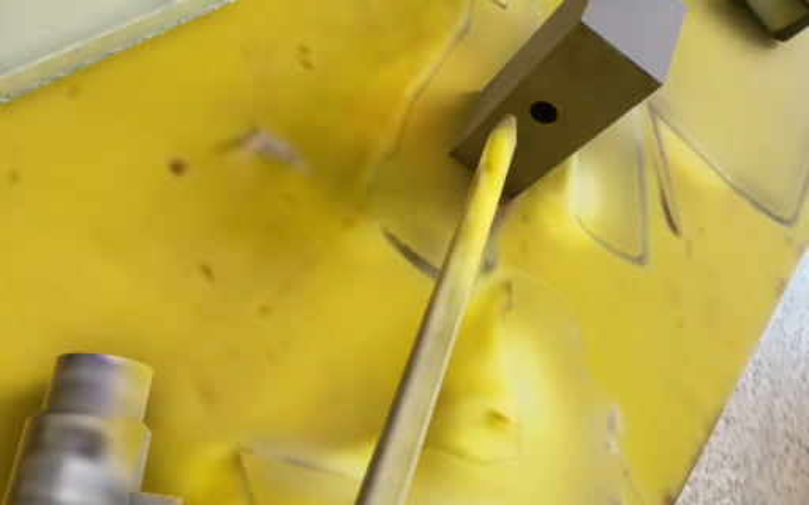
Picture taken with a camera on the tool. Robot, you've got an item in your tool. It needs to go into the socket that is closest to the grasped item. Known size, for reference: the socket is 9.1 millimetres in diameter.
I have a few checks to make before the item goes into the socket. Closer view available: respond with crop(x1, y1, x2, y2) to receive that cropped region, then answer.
crop(380, 20, 600, 240)
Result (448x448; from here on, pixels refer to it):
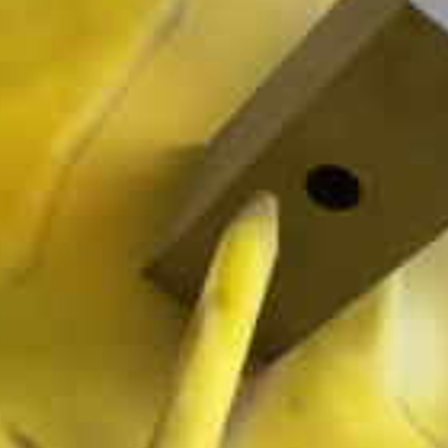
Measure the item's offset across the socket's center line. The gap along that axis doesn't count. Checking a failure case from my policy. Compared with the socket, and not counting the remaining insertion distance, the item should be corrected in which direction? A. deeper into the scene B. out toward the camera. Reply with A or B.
A
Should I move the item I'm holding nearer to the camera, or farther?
I should move it farther.
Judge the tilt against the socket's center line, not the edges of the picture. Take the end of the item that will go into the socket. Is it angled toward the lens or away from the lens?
Away from the lens
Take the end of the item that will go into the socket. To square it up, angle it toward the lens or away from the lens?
Toward the lens
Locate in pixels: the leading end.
(264, 201)
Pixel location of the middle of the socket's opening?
(332, 188)
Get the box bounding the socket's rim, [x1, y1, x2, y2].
[304, 165, 361, 211]
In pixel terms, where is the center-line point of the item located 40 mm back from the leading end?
(205, 375)
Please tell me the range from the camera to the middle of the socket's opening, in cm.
21.6 cm
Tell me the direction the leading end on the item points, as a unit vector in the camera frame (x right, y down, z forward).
[0.30, -0.69, 0.66]
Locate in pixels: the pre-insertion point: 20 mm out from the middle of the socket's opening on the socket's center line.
(294, 275)
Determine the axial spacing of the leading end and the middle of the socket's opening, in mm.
16 mm
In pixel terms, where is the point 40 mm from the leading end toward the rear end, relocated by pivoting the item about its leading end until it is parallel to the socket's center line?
(169, 402)
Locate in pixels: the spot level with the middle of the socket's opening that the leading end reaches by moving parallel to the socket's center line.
(296, 134)
